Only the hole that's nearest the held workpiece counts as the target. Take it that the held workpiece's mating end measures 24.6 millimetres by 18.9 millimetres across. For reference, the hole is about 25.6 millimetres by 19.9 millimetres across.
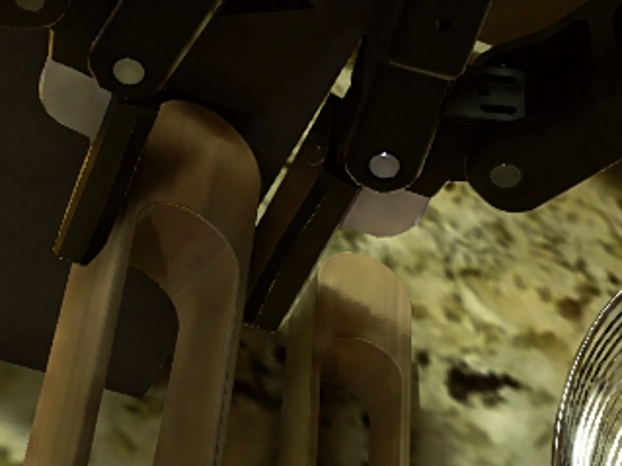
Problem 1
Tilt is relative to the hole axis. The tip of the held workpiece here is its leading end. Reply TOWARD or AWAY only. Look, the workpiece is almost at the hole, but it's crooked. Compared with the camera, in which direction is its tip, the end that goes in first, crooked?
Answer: AWAY
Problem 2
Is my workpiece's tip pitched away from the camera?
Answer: Yes.
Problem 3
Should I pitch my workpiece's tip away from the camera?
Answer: No.
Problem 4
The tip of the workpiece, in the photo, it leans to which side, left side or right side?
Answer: right
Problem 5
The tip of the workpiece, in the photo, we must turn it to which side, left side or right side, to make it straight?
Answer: left
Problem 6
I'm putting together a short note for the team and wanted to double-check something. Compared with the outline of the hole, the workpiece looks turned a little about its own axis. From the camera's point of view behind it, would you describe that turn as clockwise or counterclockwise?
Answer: Clockwise
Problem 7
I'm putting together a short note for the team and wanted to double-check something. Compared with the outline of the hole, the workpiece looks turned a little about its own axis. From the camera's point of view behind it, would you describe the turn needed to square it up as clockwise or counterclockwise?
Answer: Counterclockwise
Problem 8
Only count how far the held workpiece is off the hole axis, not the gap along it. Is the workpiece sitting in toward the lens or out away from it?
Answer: in
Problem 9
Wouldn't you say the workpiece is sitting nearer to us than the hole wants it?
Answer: Yes
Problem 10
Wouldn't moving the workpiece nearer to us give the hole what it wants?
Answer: No
